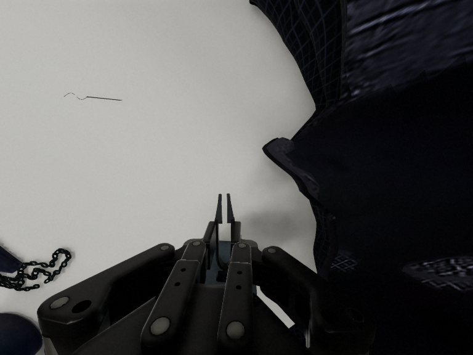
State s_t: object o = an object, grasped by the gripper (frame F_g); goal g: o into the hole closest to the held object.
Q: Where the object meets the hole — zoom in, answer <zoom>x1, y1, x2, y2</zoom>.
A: <zoom>160, 190, 270, 300</zoom>
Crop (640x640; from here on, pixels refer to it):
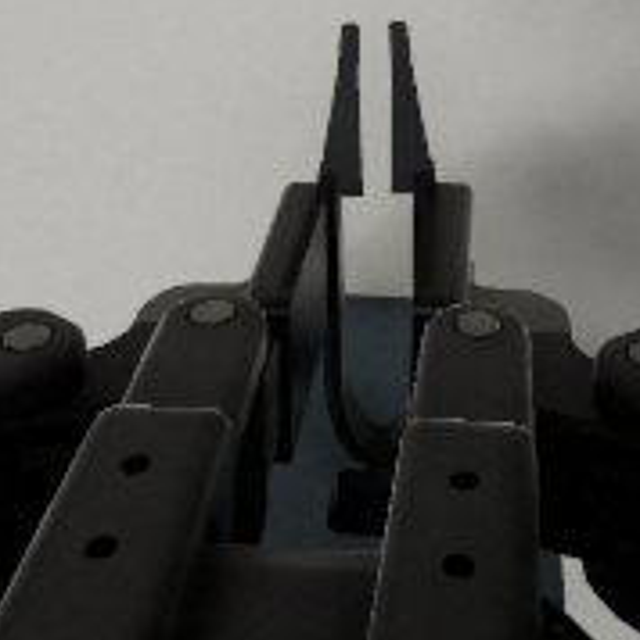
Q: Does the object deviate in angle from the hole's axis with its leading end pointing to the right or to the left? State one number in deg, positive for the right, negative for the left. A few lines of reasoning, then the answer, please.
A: Leading end at x=380, y=454
50 mm back along its center line: x=376, y=189
If it were straight, that would be at x=386, y=178
The difference has a component of 9.4 px to the left
At about 6.69 px/mm, that's 9.4 / 6.69 = 1.4 mm
Its rear end leans asin(1.4 / 50) = 2° that way, so its leading end points to the right
=> 2
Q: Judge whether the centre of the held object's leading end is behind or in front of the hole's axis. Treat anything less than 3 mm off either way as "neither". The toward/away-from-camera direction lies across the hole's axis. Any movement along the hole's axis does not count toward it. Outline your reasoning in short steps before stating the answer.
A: Leading end at x=380, y=454, hole at x=400, y=503
Gap along the axis ≈ 2.6 mm
Pushed straight in, it lands at x=380, y=467
Its miss has a component of 35.7 px away from the viewer
Scale that way ≈ 4.77 px/mm
Offset = 35.7 / 4.77 = 7.5 mm
=> Behind
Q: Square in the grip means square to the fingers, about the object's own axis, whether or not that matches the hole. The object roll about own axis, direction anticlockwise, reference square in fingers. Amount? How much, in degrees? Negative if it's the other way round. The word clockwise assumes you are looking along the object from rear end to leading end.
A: 1
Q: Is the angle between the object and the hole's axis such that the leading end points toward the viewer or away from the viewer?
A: Away
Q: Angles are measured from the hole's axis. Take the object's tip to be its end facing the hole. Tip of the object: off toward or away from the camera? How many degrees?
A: Away, 4°
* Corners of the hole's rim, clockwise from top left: x=335, y=467, x=472, y=475, x=471, y=541, x=323, y=532
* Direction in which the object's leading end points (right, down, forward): [-0.01, 0.95, 0.32]
